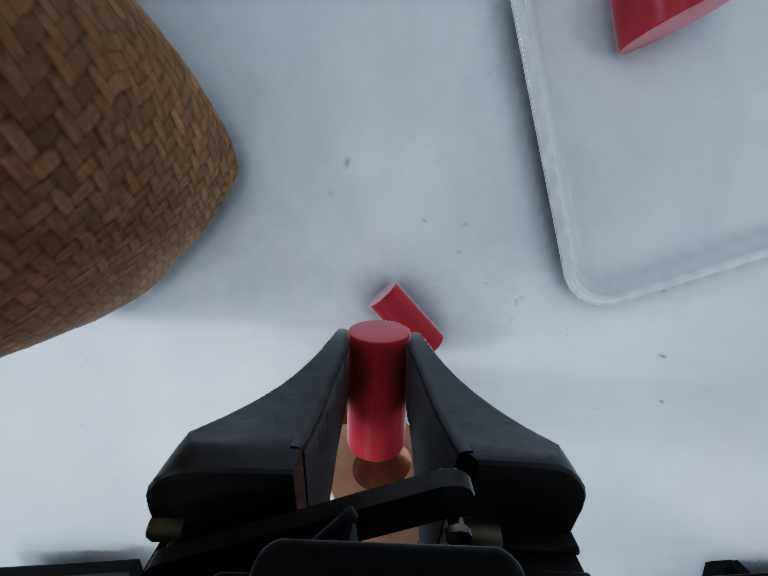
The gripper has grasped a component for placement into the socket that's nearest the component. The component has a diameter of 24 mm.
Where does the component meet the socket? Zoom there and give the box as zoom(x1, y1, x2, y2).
zoom(260, 280, 510, 530)
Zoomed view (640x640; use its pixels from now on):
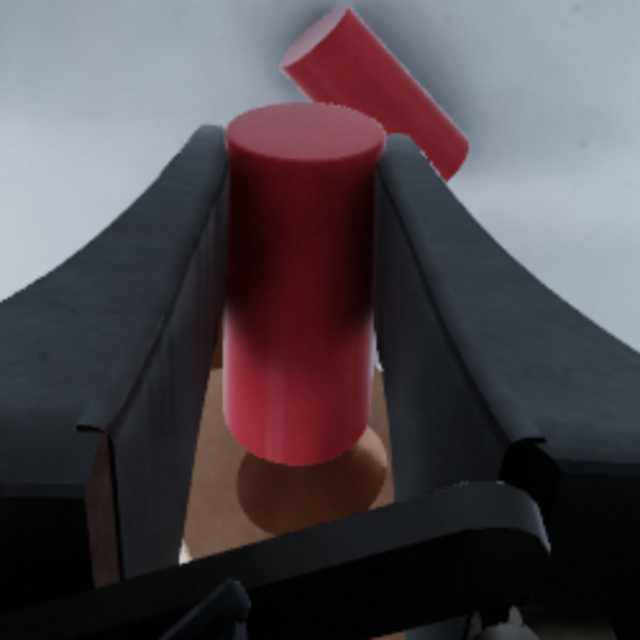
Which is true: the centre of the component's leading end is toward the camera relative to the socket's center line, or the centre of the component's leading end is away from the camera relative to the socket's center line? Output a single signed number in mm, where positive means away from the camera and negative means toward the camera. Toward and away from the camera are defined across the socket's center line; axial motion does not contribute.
-1.7
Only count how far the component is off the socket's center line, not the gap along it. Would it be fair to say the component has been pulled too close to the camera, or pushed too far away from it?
pulled
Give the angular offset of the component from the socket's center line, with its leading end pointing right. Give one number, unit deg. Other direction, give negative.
-11
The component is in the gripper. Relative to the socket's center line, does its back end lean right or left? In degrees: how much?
Right, 11°
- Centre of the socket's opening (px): (311, 469)
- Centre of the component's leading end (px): (297, 407)
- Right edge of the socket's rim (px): (384, 449)
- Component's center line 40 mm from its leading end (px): (303, 183)
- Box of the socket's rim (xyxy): [236, 411, 387, 539]
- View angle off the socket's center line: 46°
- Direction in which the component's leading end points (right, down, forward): [-0.03, 0.97, 0.23]
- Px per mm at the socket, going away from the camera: 4.7
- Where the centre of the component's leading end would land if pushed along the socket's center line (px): (310, 477)
